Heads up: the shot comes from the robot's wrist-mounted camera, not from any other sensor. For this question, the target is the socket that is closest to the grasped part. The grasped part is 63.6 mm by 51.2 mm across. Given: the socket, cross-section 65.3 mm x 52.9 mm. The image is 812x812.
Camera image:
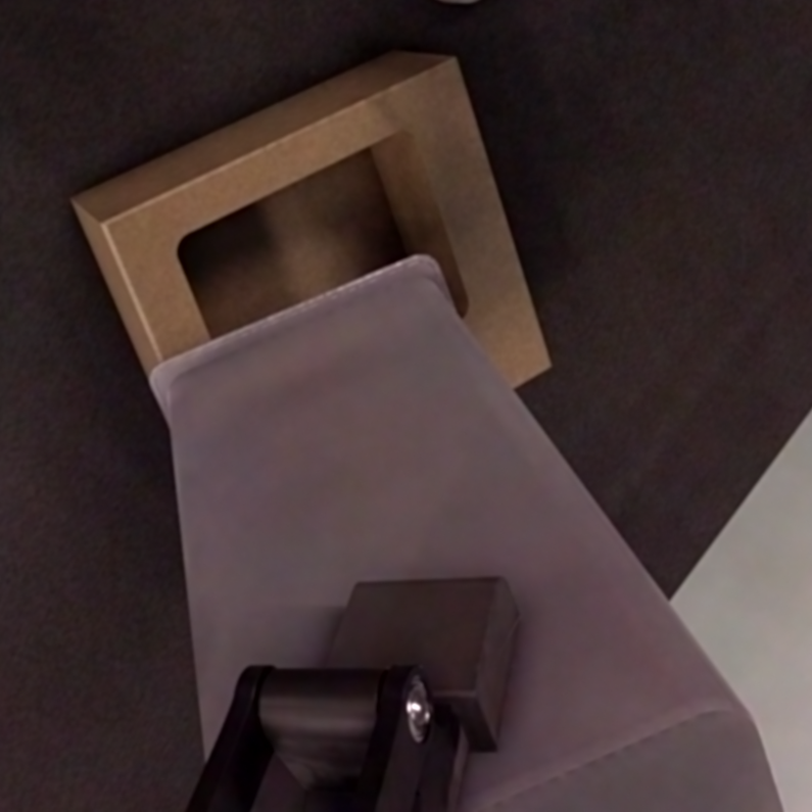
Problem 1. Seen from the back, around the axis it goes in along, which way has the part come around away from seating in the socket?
Counterclockwise
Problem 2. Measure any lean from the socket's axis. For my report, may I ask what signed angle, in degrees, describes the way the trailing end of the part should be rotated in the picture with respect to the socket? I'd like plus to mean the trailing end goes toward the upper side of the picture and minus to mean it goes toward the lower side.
+6°
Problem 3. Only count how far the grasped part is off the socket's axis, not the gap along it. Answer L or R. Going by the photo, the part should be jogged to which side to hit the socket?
R
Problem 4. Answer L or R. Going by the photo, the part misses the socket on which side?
L
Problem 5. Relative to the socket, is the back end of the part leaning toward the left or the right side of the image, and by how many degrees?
Toward the left side, 14 degrees
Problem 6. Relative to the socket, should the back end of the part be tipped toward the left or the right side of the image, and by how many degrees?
Toward the right side, 14 degrees
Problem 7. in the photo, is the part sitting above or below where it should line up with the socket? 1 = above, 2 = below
2
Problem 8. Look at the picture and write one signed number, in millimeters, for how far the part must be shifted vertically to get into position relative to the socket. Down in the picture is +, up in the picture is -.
-18.8 mm
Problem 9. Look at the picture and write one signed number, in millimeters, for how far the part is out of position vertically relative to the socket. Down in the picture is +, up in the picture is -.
+18.8 mm
